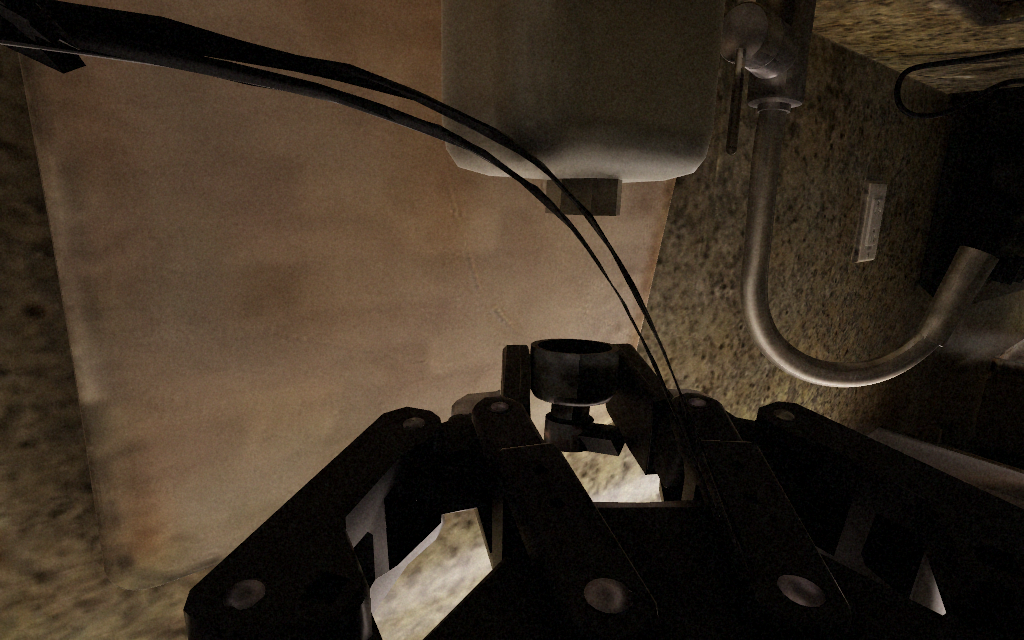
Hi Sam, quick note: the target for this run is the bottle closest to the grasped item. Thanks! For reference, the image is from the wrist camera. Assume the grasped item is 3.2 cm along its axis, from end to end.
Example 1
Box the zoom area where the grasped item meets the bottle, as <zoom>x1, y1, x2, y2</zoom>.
<zoom>410, 160, 760, 510</zoom>
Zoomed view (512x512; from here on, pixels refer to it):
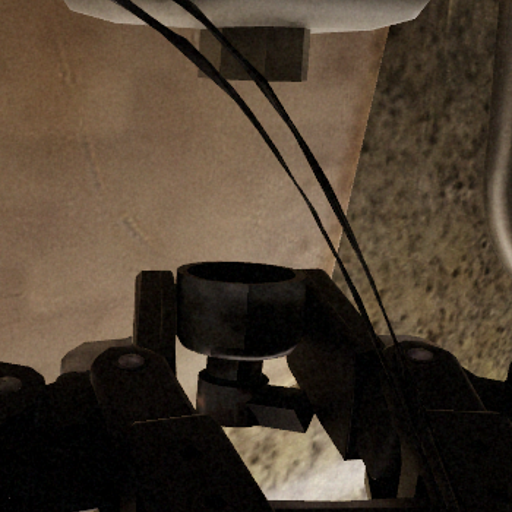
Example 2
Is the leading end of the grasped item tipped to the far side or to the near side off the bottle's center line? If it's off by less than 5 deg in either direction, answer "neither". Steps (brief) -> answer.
Leading end at [241, 269]
30 mm back along its center line: [230, 413]
If it were straight, that would be at [232, 410]
The difference has a component of 3.2 px to the near side
At about 2.1 px/mm, that's 3.2 / 2.1 = 1.5 mm
Its back end leans asin(1.5 / 30) = 3° that way, so its leading end points to the far side
So: neither
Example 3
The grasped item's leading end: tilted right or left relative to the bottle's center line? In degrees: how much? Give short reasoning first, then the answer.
Leading end at [241, 269]
30 mm back along its center line: [230, 413]
If it were straight, that would be at [232, 410]
The difference has a component of 2.3 px left
At about 4.93 px/mm, that's 2.3 / 4.93 = 0.5 mm
Its back end leans asin(0.5 / 30) = 1° that way, so its leading end points right
So: 1 deg right
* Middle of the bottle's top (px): [252, 79]
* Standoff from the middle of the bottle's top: 37.0 mm
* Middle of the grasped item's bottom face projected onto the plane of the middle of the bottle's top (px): [252, 78]
